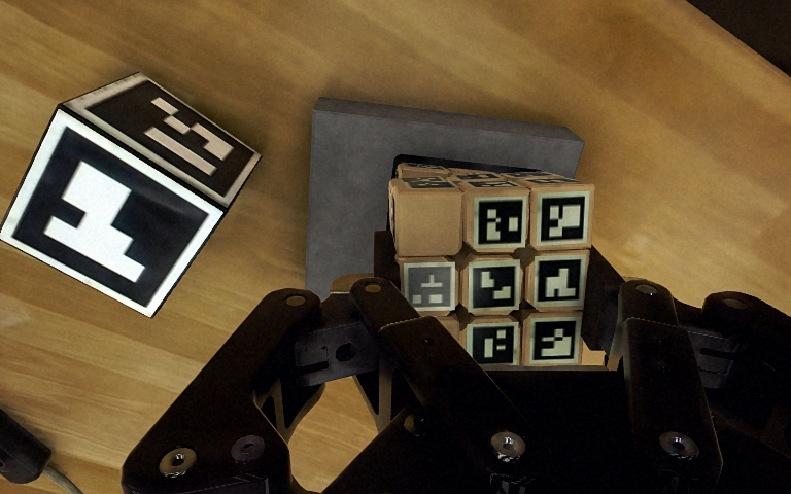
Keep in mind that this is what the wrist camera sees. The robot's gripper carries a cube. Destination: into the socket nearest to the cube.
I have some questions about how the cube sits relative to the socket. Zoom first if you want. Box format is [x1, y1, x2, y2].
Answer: [250, 20, 630, 400]
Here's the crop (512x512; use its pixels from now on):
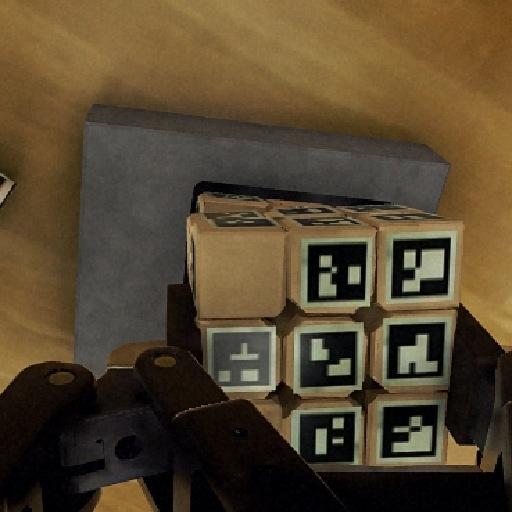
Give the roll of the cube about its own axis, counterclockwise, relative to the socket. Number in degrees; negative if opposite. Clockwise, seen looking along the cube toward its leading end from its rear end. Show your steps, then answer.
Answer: Across its leading end, its midline runs from (187, 287) to (379, 305)
Matched to the socket, that would run from (188, 285) to (378, 307)
So it's rolled about 1° counterclockwise
Answer: +1
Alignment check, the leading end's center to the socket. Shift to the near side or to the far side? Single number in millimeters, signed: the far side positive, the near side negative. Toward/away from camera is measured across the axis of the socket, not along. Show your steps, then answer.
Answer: Leading end at (284, 296), socket at (279, 284)
Gap along the axis ≈ 9.9 mm
Pushed straight in, it lands at (279, 281)
Its miss has a component of 2.7 px to the near side
Scale that way ≈ 2.85 px/mm
Offset = 2.7 / 2.85 = 0.9 mm
Answer: +0.9
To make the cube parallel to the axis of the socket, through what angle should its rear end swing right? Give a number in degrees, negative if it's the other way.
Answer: -4
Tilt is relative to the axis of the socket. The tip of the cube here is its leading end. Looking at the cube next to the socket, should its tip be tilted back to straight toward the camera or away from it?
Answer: Its tip should be tilted back toward the camera.
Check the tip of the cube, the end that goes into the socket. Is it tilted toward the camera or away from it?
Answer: Away from it
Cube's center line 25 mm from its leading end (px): (298, 319)
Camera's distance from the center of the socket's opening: 20.8 cm
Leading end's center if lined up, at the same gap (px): (284, 299)
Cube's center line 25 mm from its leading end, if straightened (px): (298, 341)
